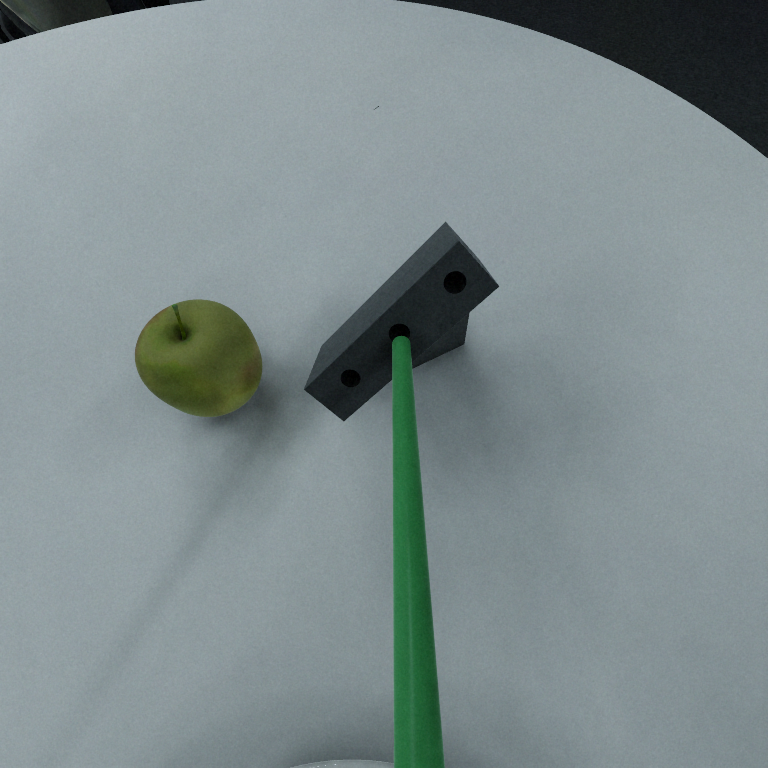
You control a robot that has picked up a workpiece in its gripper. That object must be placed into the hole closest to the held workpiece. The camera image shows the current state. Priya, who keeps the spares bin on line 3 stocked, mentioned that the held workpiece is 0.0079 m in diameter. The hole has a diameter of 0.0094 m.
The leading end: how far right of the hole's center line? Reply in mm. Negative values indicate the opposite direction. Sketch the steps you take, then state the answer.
Leading end at [401, 344], hole at [399, 333]
Gap along the axis ≈ 5.2 mm
Pushed straight in, it lands at [401, 339]
Its miss has a component of 1.8 px right
Scale that way ≈ 2.27 px/mm
Offset = 1.8 / 2.27 = 0.8 mm
Answer: 0.8
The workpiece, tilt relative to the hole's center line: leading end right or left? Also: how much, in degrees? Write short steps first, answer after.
Leading end at [401, 344]
50 mm back along its center line: [404, 415]
If it were straight, that would be at [401, 405]
The difference has a component of 2.6 px right
At about 3.04 px/mm, that's 2.6 / 3.04 = 0.9 mm
Its tail end leans asin(0.9 / 50) = 1° that way, so its leading end points left
Answer: 1° left
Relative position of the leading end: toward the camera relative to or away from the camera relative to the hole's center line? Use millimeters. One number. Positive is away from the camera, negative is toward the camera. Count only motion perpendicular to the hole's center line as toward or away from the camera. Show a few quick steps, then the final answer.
Leading end at [401, 344], hole at [399, 333]
Gap along the axis ≈ 5.2 mm
Pushed straight in, it lands at [401, 339]
Its miss has a component of 5.7 px away from the camera
Scale that way ≈ 2.11 px/mm
Offset = 5.7 / 2.11 = 2.7 mm
Answer: 2.7
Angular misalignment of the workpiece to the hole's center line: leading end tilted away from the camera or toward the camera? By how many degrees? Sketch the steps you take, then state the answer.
If it were straight, the workpiece would be seen about 24° from end-on
It's seen about 28° from end-on
Its tail end leans 28 - 24 = 4° away from the camera, so its leading end points toward the camera
Answer: 4° toward
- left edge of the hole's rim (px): [388, 333]
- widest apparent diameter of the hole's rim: 21 px
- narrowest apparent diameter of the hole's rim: 20 px
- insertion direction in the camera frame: [0.03, -0.49, 0.87]
